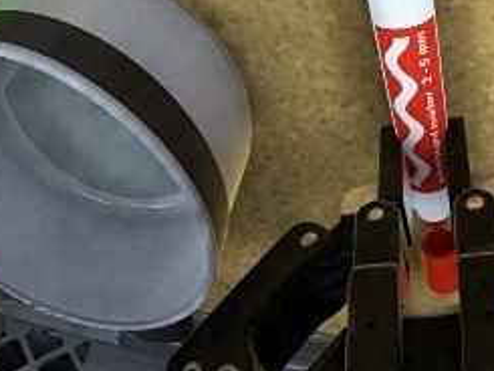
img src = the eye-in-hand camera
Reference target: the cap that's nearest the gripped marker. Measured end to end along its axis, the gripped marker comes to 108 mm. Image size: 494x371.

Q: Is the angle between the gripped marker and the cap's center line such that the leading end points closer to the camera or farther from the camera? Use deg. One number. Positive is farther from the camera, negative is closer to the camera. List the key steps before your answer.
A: Leading end at (437, 227)
50 mm back along its center line: (420, 124)
If it were straight, that would be at (419, 122)
The difference has a component of 1.9 px closer to the camera
At about 1.87 px/mm, that's 1.9 / 1.87 = 1.0 mm
Its tail end leans asin(1.0 / 50) = 1° that way, so its leading end points farther from the camera
=> 1

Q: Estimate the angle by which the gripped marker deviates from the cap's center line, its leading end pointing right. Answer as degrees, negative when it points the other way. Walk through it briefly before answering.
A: Leading end at (437, 227)
50 mm back along its center line: (420, 124)
If it were straight, that would be at (419, 122)
The difference has a component of 0.8 px right
At about 3.11 px/mm, that's 0.8 / 3.11 = 0.3 mm
Its tail end leans asin(0.3 / 50) = 0° that way
=> 0
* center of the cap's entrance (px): (440, 243)
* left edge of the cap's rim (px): (424, 245)
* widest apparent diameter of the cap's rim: 34 px
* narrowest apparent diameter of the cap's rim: 25 px
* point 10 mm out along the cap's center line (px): (438, 226)
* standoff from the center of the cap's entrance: 12.5 mm
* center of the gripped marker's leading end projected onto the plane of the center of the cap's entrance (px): (441, 248)
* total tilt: 1°
